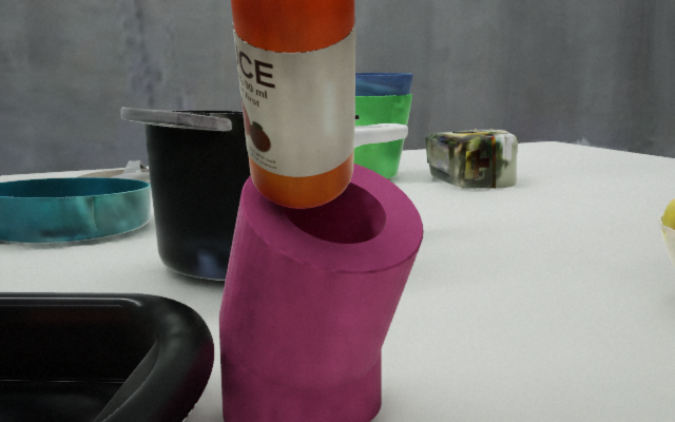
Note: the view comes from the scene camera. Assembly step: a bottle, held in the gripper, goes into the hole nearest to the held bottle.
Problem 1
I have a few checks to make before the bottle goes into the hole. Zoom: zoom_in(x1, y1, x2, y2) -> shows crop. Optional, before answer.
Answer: zoom_in(60, 0, 420, 360)
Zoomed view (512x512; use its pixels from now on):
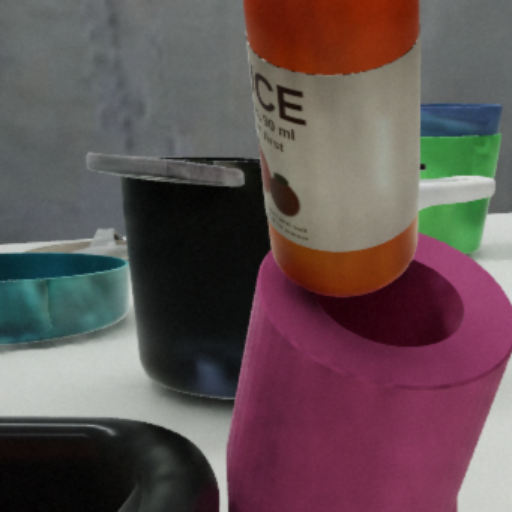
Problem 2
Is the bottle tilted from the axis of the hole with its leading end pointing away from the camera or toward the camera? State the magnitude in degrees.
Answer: away, 8°
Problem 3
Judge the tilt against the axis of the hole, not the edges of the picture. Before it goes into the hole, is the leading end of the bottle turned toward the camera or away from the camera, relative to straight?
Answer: away
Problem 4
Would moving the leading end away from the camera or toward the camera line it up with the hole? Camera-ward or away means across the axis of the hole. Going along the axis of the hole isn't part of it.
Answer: toward
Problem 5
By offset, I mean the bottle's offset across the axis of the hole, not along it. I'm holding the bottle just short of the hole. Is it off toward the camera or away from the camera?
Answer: It's off away from the camera.
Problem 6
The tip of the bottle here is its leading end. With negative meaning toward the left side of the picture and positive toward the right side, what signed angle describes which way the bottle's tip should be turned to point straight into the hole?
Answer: -12°
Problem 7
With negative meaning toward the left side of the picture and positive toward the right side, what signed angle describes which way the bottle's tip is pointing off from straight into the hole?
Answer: +12°
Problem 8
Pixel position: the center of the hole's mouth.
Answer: (390, 296)
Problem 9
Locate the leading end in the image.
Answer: (345, 259)
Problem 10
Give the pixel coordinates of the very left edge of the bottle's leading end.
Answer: (285, 253)
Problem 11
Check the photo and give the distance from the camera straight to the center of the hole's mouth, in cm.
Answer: 21.8 cm
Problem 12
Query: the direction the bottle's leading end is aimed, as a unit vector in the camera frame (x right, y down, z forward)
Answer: [0.01, 0.73, 0.69]
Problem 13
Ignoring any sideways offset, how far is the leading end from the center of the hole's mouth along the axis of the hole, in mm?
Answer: 3.8 mm
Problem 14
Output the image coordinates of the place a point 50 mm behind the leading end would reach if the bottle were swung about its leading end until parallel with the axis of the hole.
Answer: (401, 29)
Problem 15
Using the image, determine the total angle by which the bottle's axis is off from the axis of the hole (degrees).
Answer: 15°
